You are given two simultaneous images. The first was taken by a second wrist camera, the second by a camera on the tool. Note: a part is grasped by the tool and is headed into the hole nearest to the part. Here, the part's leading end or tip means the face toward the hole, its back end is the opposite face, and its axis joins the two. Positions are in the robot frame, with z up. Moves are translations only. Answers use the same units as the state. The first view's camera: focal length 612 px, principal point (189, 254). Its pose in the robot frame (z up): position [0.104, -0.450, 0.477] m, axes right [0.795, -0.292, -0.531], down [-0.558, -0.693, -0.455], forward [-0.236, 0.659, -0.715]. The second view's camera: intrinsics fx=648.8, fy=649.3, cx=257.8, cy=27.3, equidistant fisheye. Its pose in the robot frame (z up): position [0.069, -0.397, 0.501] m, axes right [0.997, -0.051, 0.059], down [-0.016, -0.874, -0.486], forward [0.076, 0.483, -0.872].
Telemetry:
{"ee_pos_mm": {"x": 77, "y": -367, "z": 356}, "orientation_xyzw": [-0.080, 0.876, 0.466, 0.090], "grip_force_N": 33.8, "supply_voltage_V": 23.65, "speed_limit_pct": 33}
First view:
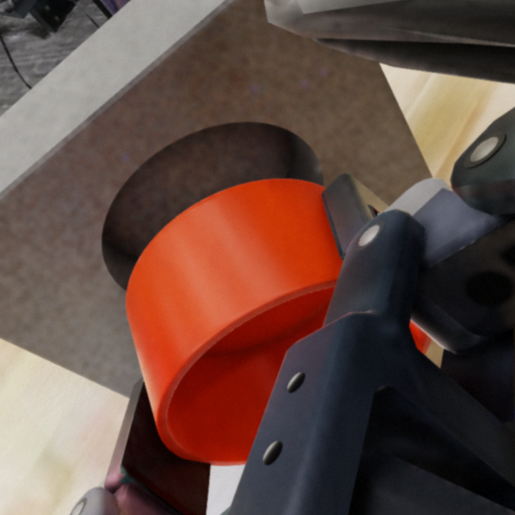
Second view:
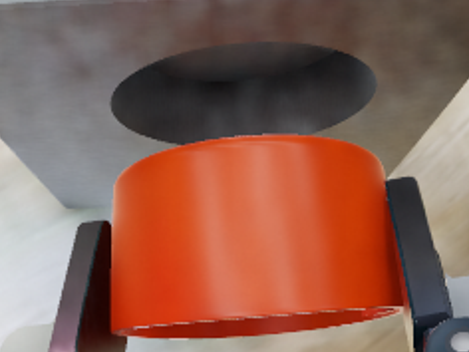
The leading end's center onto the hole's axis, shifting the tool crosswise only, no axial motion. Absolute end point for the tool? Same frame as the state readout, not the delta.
{"x": 78, "y": -367, "z": 357}
